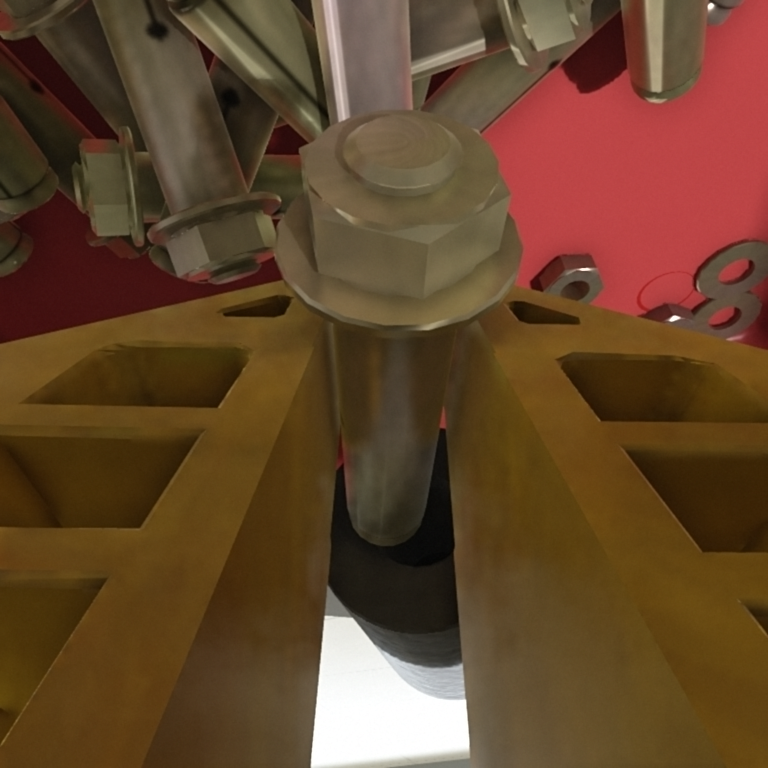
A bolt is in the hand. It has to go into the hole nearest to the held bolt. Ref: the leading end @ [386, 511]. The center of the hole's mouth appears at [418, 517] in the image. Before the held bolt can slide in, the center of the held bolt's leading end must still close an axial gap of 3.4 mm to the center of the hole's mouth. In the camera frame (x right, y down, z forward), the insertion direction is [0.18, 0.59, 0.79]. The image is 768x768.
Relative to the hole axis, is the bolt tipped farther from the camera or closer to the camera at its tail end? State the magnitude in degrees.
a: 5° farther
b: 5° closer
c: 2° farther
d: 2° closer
b
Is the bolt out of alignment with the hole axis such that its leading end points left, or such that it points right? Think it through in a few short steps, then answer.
Leading end at [386, 511]
50 mm back along its center line: [397, 256]
If it were straight, that would be at [276, 255]
The difference has a component of 111.7 px right
At about 12.3 px/mm, that's 111.7 / 12.3 = 9.1 mm
Its tail end leans asin(9.1 / 50) = 10° that way, so its leading end points left
=> Left
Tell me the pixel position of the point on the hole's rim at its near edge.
[436, 563]
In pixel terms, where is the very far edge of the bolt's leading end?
[375, 480]
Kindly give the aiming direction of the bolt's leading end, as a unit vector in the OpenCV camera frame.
[-0.02, 0.58, 0.81]
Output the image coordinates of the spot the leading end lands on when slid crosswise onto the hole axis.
[415, 508]
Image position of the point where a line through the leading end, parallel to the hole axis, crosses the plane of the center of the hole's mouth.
[390, 521]
